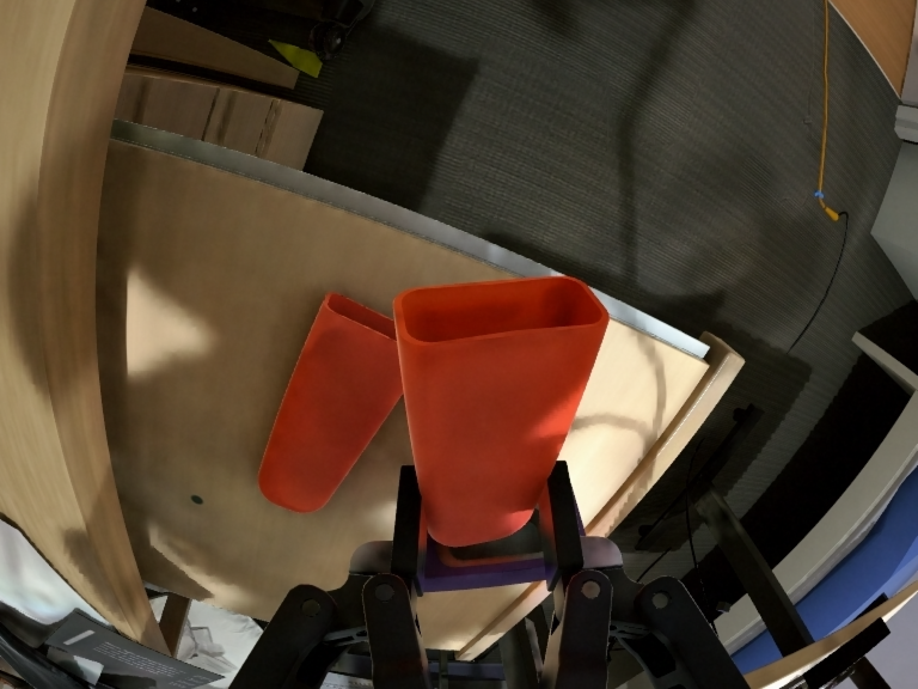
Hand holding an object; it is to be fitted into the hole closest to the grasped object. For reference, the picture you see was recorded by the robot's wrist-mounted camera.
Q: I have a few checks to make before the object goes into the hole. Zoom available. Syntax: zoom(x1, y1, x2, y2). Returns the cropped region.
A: zoom(270, 210, 700, 640)
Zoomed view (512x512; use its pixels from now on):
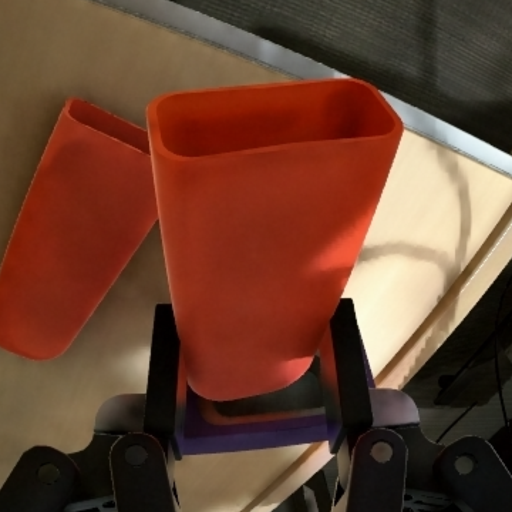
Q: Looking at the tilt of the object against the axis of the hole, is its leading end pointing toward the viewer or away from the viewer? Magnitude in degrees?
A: Toward, 1°
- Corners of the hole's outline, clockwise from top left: (208, 362), (322, 352), (334, 405), (214, 418)
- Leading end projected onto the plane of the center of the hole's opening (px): (242, 381)
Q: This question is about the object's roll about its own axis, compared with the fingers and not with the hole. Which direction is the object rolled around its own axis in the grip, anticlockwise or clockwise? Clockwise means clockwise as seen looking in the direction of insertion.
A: Anticlockwise
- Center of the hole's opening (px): (270, 384)
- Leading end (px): (243, 377)
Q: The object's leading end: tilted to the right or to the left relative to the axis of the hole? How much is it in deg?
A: Right, 1°
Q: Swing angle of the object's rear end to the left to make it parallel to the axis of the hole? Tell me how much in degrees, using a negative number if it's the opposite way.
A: -1
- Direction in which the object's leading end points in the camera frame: [-0.03, 0.76, 0.65]
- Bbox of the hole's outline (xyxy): [208, 352, 334, 418]
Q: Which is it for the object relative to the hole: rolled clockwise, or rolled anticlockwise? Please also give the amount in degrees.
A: Anticlockwise, 6°
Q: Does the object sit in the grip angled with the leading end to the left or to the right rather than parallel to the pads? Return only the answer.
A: Left
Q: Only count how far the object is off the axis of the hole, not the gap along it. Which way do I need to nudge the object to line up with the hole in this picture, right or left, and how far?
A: Right, 9.3 mm
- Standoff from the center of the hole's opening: 2.9 mm
